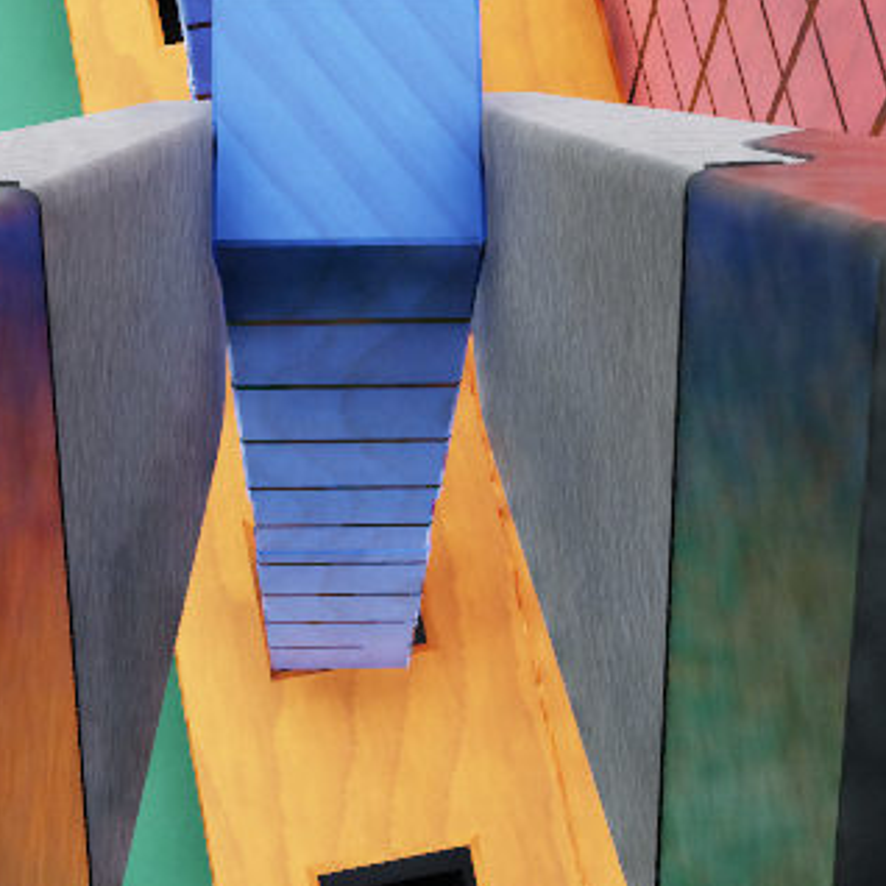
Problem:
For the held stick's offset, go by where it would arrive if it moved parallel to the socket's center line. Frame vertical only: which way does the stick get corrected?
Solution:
Toward the top
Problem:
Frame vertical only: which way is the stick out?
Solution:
Toward the bottom
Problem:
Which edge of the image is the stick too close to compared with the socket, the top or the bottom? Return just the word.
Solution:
bottom
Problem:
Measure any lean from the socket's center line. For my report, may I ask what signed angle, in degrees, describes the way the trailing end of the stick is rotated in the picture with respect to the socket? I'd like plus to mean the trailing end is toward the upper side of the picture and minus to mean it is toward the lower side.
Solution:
-2.3°
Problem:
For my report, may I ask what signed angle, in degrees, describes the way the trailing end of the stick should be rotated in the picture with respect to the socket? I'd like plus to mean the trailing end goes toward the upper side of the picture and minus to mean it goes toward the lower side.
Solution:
+2.3°
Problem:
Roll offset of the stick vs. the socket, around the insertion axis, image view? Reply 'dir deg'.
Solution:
cw 10.4
